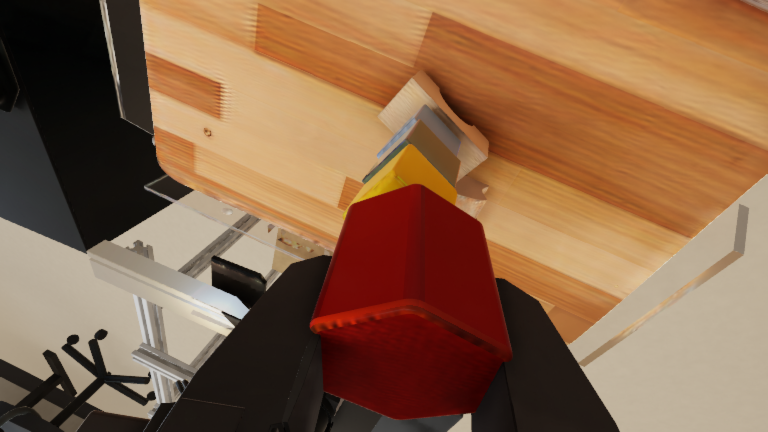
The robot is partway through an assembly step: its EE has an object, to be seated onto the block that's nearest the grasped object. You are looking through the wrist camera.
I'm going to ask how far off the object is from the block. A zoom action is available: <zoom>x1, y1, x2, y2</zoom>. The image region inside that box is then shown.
<zoom>240, 92, 580, 432</zoom>
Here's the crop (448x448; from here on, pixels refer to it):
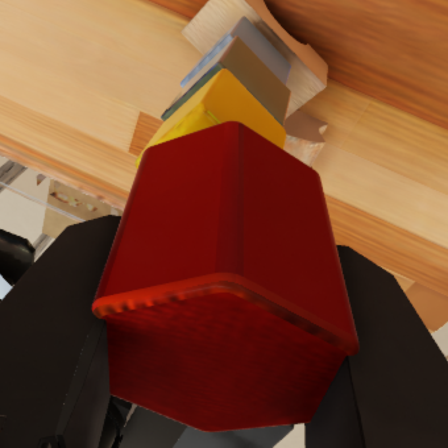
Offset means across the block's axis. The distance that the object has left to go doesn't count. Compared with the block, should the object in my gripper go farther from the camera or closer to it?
It should go farther from the camera.
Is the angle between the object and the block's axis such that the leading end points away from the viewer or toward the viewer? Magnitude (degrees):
0°
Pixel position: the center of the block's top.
[201, 174]
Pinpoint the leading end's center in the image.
[224, 198]
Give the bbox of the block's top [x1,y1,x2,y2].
[132, 105, 277, 231]
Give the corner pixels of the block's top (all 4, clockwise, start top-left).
[132, 167], [201, 105], [277, 182], [201, 231]
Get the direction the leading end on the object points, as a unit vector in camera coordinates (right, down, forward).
[0.10, -0.58, 0.81]
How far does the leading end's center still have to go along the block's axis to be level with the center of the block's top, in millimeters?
16.5 mm
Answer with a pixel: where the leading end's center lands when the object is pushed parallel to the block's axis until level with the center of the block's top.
[238, 161]
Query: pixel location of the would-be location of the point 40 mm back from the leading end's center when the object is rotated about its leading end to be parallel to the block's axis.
[168, 350]
